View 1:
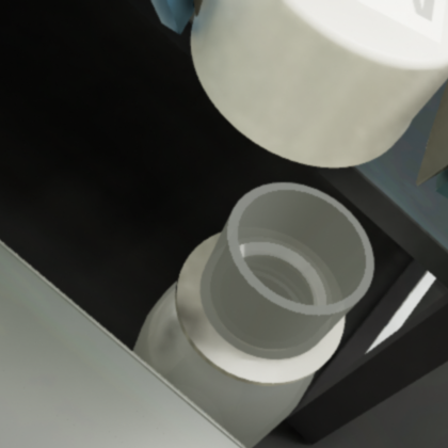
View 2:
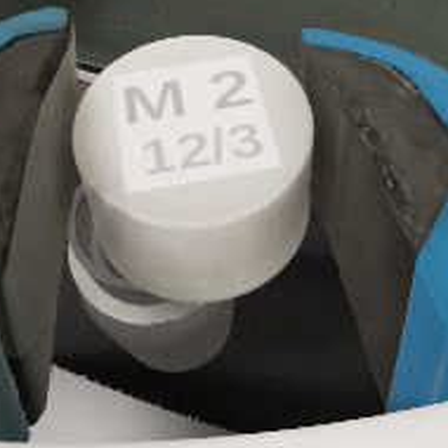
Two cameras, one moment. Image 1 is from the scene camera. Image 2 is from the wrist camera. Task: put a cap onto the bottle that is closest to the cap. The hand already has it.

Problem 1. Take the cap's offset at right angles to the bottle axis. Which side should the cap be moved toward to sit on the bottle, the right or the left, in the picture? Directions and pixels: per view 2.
left
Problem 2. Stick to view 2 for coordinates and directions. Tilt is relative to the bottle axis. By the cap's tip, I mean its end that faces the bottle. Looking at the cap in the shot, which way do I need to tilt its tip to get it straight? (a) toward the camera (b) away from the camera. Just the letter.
b
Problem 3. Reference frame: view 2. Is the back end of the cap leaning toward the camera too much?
No
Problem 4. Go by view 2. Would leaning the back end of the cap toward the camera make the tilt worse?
No
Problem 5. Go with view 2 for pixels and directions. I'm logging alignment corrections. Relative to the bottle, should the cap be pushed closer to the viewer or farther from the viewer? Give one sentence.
It should be pushed farther from the viewer.
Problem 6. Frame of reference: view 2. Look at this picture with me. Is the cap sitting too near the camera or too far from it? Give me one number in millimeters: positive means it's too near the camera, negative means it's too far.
+11 mm
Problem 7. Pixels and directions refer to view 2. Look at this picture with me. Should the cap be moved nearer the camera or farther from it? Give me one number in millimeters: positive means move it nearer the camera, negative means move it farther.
-11 mm
